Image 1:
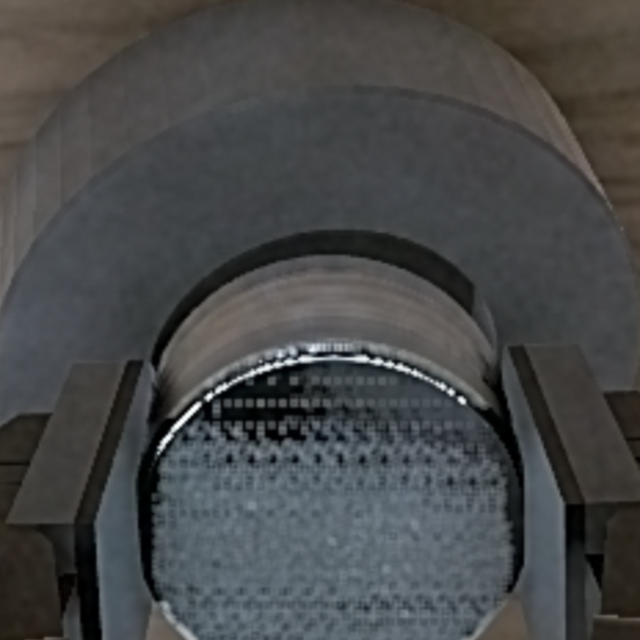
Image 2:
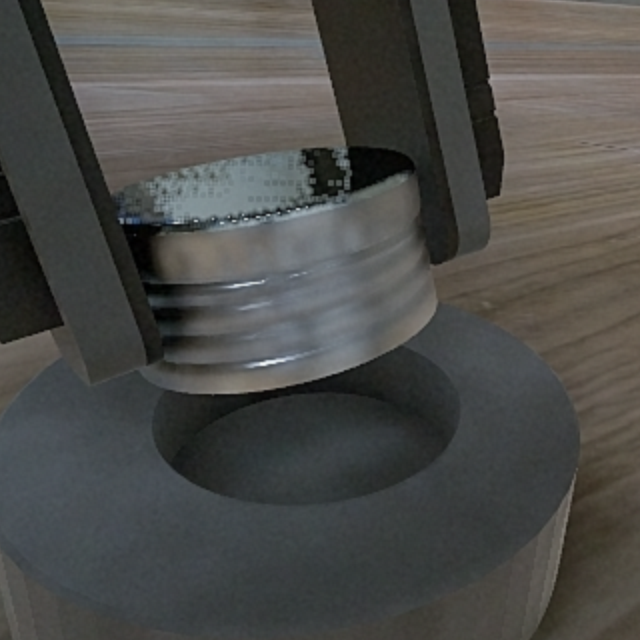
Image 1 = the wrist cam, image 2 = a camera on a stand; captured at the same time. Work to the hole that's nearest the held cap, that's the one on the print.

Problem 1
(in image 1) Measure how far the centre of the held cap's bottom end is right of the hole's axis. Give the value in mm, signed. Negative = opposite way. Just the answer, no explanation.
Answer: -0.6
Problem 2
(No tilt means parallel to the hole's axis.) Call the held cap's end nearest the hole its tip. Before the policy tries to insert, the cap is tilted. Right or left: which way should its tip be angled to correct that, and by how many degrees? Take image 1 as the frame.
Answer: Left, 5 degrees
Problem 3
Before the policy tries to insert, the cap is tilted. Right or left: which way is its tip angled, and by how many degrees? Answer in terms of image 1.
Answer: Right, 5 degrees
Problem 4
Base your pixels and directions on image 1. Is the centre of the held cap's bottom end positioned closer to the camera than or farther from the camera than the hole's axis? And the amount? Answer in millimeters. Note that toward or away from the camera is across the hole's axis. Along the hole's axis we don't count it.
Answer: 3.5 mm closer
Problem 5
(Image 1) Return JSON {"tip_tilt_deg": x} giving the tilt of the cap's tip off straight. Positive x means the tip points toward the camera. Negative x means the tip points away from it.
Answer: {"tip_tilt_deg": -13}
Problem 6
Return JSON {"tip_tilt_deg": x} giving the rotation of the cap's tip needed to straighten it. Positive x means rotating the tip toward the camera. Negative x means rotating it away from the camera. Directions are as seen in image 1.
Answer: {"tip_tilt_deg": 13}
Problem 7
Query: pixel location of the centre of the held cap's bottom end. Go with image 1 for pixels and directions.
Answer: (328, 421)
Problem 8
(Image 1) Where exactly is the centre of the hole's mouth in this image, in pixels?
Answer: (324, 376)
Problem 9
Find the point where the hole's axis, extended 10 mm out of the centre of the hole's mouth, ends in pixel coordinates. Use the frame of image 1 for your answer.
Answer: (339, 441)
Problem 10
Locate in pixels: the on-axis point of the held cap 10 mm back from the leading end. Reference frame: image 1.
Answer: (330, 475)
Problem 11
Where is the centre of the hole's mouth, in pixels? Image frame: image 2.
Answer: (316, 404)
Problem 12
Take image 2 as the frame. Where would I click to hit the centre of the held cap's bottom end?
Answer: (295, 322)
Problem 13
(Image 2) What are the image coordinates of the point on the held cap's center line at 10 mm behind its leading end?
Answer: (277, 246)
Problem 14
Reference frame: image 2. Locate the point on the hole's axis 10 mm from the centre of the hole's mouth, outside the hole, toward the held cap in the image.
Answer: (316, 337)
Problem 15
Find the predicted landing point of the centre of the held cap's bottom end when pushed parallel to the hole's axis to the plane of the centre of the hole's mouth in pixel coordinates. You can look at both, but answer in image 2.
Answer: (295, 393)
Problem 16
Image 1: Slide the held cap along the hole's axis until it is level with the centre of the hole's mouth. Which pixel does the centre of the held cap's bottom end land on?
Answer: (313, 352)
